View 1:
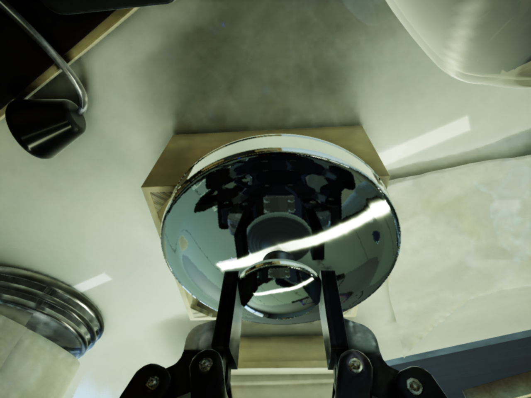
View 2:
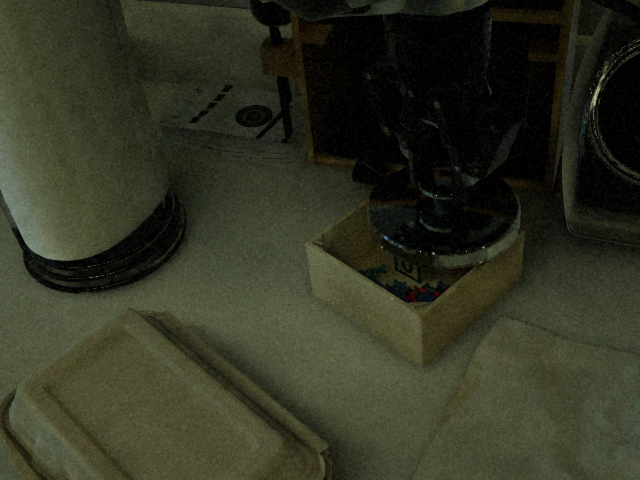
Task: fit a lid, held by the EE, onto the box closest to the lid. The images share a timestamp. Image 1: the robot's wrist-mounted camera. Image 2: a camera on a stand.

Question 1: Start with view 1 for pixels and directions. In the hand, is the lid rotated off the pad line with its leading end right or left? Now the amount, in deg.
0 degrees
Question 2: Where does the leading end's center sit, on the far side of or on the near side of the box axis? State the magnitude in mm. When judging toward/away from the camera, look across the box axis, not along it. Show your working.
View 1: leading end at [278, 237], box at [268, 264]
View 2: leading end at [442, 219], box at [414, 236]
Let g be the gap along the axis, d the offset away from view 1's camera, and s the offset to the right in view 1
s ≈ 6.4 mm
In view 1 it looks -15.5 mm out along the axis: 0.76 g + 0.65 d - 0.01 s = -15.5
In view 2 it looks 13.7 mm out along the axis: 0.74 g - 0.48 d - 0.47 s = 13.7
Solving: g = 4.1 mm, d = -28.5 mm
Answer: near side, 28.5 mm
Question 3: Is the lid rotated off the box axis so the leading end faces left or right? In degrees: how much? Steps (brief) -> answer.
Leading end at [278, 237]
30 mm back along its center line: [278, 277]
If it were straight, that would be at [279, 279]
The difference has a component of 1.0 px left
At about 2.0 px/mm, that's 1.0 / 2.0 = 0.5 mm
Its tail end leans asin(0.5 / 30) = 1° that way, so its leading end points right
Answer: right, 1 degree
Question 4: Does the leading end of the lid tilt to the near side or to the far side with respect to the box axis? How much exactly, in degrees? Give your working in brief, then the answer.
Leading end at [278, 237]
30 mm back along its center line: [278, 277]
If it were straight, that would be at [279, 279]
The difference has a component of 2.1 px to the near side
At about 1.26 px/mm, that's 2.1 / 1.26 = 1.7 mm
Its tail end leans asin(1.7 / 30) = 3° that way, so its leading end points to the far side
Answer: far side, 3 degrees
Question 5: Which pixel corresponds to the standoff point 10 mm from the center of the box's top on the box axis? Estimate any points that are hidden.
[268, 277]
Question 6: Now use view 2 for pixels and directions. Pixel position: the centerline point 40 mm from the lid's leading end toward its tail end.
[443, 180]
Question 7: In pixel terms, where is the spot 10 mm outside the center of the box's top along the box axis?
[413, 227]
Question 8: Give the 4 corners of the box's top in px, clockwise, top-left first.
[304, 242], [406, 168], [525, 229], [422, 318]
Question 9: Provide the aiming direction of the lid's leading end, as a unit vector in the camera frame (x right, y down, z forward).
[0.07, 0.77, 0.63]
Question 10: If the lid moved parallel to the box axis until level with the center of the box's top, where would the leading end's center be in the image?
[442, 222]
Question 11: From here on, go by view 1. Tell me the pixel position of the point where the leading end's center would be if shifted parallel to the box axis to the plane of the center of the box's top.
[278, 232]
